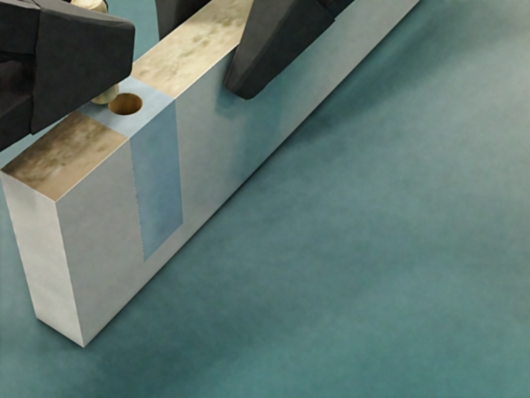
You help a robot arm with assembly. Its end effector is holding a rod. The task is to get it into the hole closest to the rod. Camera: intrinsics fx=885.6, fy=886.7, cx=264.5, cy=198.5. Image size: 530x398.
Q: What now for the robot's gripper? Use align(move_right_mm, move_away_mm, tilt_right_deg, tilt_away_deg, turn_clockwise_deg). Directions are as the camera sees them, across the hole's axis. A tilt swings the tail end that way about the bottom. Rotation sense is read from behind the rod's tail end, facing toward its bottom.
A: align(4.9, -1.9, 3, -3, 0)
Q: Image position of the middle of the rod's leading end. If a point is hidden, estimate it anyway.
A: [103, 95]
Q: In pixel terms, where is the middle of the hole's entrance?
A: [125, 104]
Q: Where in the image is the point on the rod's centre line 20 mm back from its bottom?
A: [89, 21]
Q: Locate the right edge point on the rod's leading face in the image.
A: [120, 93]
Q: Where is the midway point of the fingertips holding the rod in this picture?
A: [96, 8]
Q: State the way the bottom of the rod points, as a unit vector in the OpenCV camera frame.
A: [0.02, 0.72, 0.69]
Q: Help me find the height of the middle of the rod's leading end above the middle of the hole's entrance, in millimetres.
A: 2 mm
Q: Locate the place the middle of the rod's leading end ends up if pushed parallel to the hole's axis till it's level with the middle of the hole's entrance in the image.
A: [103, 100]
